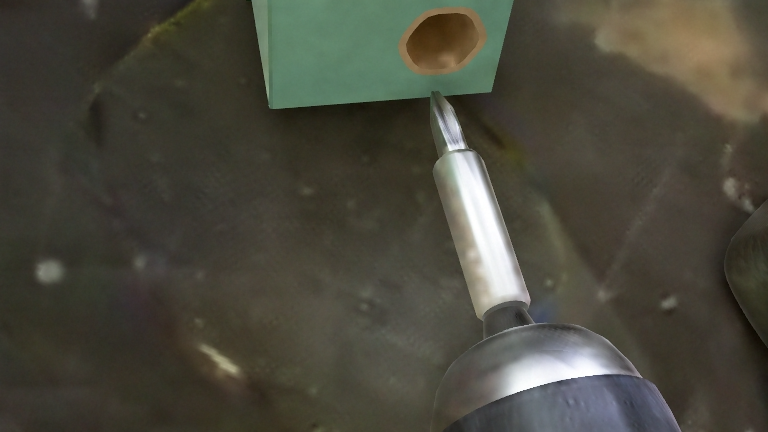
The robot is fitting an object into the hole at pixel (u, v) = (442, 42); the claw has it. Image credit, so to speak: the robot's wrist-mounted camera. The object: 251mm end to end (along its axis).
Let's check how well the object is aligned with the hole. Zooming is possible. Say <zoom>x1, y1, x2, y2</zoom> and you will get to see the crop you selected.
<zoom>310, 0, 570, 260</zoom>
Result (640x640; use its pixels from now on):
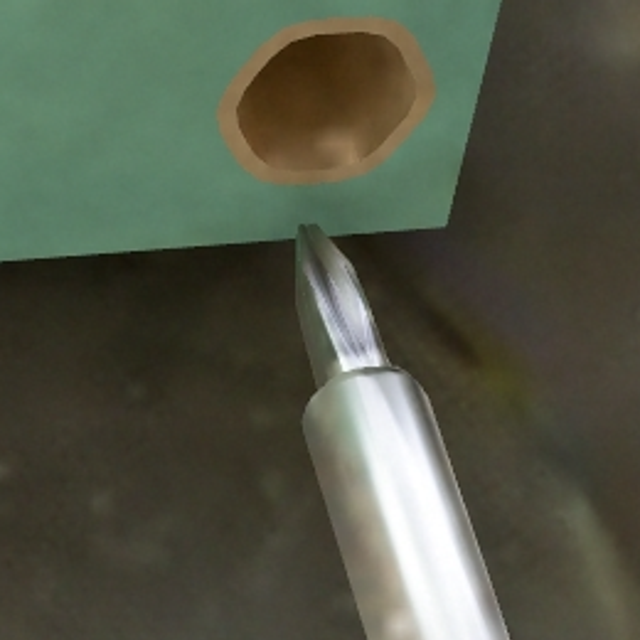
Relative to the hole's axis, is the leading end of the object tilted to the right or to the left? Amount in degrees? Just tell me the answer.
Left, 1°
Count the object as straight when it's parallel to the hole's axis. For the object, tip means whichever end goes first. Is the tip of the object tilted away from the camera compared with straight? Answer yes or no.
no
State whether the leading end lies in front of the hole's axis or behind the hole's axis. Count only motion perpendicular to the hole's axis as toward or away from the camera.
Behind
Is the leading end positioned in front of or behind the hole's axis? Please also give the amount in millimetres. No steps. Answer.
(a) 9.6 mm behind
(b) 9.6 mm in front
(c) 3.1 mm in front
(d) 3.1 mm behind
a
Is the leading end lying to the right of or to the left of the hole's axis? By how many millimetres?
Left, 4.6 mm
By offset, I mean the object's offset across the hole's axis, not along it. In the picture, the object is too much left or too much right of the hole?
Too much left
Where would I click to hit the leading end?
(304, 225)
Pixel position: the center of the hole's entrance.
(326, 103)
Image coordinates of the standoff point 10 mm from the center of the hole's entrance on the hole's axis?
(358, 194)
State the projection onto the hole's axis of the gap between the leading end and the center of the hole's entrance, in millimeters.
2.3 mm
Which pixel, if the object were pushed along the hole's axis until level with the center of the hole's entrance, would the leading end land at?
(298, 205)
